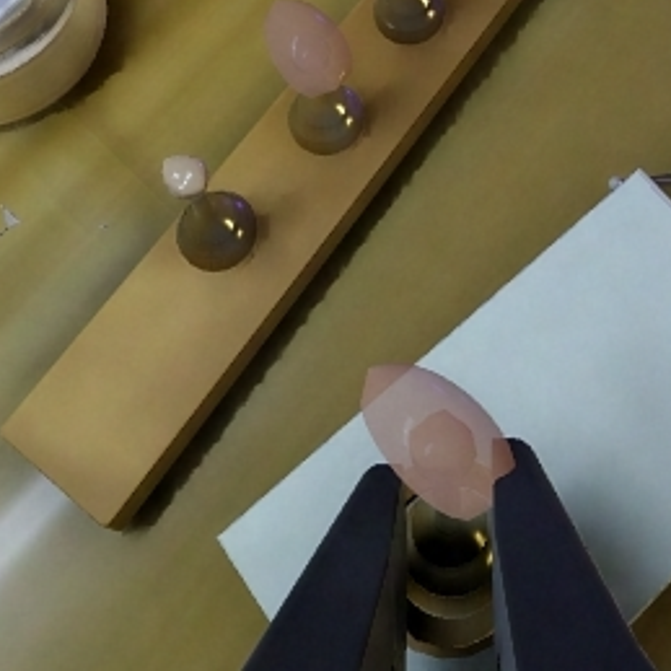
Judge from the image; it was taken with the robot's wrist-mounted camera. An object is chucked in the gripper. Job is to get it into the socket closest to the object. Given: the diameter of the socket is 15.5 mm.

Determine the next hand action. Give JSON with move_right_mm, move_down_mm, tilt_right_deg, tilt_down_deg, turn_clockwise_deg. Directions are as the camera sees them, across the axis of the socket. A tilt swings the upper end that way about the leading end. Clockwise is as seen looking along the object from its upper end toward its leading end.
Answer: {"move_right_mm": -0.4, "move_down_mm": -0.3, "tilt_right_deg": 2, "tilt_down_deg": 17, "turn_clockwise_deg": 0}
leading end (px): (452, 554)
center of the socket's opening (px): (448, 553)
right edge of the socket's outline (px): (528, 553)
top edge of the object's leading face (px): (452, 492)
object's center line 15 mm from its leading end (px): (446, 486)
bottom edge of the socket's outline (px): (448, 648)
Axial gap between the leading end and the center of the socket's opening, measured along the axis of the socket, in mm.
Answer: Hard to tell when looking along the axis: roughly 0 to 10 mm. A side view would settle it.
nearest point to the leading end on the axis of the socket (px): (448, 551)
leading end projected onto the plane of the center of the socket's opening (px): (452, 556)
